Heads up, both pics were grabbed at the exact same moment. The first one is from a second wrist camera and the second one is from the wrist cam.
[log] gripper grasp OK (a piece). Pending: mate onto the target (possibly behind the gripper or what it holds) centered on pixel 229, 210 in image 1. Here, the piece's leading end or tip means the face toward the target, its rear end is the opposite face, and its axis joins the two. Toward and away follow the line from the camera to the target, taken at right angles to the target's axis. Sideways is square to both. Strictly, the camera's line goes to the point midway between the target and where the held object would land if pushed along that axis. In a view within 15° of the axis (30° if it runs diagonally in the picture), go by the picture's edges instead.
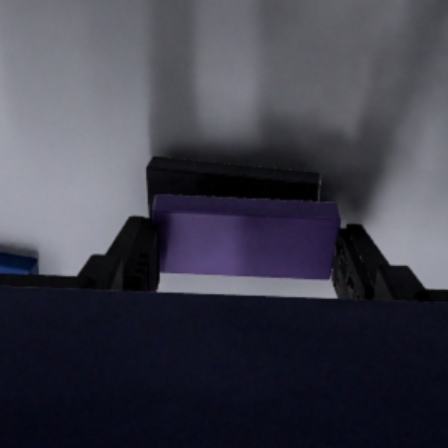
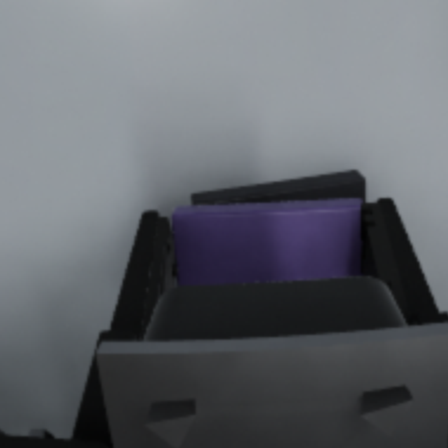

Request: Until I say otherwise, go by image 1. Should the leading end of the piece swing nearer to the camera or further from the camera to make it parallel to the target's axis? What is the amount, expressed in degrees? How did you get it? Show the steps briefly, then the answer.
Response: Leading end at (244, 229)
10 mm back along its center line: (244, 256)
If it were straight, that would be at (237, 252)
The difference has a component of 2.1 px further from the camera
At about 3.49 px/mm, that's 2.1 / 3.49 = 0.6 mm
Its rear end leans asin(0.6 / 10) = 3° that way, so its leading end points nearer to the camera
=> Further, 3 degrees
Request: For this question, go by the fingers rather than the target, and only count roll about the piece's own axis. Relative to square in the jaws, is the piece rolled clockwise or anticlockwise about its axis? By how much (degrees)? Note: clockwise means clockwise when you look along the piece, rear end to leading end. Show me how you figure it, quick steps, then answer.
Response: Across its leading end, its midline runs from (155, 225) to (333, 233)
Square in the fingers, that would run from (155, 225) to (333, 232)
So it's rolled about 1° clockwise
=> Clockwise, 1 degree
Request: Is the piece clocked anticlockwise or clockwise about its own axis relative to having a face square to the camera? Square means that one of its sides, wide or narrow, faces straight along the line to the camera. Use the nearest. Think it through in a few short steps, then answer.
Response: Across its leading end, its midline runs from (155, 225) to (333, 233)
Square to the camera, that would run from (156, 228) to (334, 229)
So it's rolled about 3° clockwise
=> Clockwise
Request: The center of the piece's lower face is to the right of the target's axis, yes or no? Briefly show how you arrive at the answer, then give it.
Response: Leading end at (244, 229), target at (229, 210)
Gap along the axis ≈ 7.0 mm
Pushed straight on, it lands at (249, 214)
Its miss has a component of 19.9 px to the right
Scale that way ≈ 4.01 px/mm
Offset = 19.9 / 4.01 = 5.0 mm
=> Yes
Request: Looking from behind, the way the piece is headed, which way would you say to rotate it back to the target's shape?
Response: Counterclockwise.
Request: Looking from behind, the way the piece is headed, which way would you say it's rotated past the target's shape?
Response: Clockwise.
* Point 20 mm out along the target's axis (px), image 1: (213, 255)
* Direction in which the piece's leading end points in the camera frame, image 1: [0.02, -0.66, 0.75]
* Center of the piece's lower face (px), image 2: (269, 241)
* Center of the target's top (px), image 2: (284, 227)
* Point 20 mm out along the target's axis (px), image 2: (304, 266)
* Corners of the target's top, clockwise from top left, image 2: (190, 202), (367, 176), (368, 247), (200, 276)
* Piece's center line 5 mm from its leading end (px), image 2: (270, 249)
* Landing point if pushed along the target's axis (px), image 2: (263, 228)
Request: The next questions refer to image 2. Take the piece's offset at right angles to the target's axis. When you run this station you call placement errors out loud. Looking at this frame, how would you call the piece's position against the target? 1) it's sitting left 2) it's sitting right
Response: 1
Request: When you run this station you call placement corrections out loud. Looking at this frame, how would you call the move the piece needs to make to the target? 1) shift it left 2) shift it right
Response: 2
